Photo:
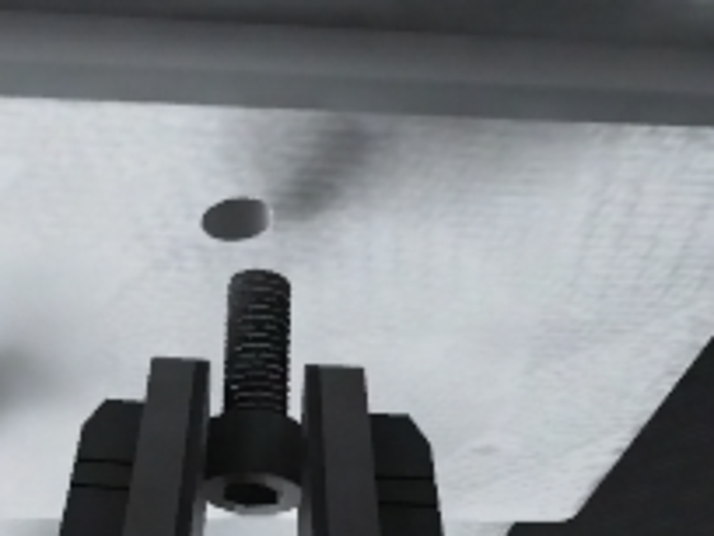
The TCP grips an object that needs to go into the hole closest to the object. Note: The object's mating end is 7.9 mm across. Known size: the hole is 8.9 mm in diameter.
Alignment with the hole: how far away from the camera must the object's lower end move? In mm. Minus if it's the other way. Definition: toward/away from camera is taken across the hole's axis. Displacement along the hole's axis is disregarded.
-2.5
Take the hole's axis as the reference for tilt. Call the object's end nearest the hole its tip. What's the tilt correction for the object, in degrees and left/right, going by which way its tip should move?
9° left
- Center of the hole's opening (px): (237, 220)
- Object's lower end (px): (259, 283)
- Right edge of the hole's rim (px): (272, 215)
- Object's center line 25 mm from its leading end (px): (253, 472)
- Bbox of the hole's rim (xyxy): [202, 199, 272, 240]
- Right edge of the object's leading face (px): (291, 283)
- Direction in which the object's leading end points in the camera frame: [0.08, -0.79, 0.60]
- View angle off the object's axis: 60°
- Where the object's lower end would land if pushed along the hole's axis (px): (251, 229)
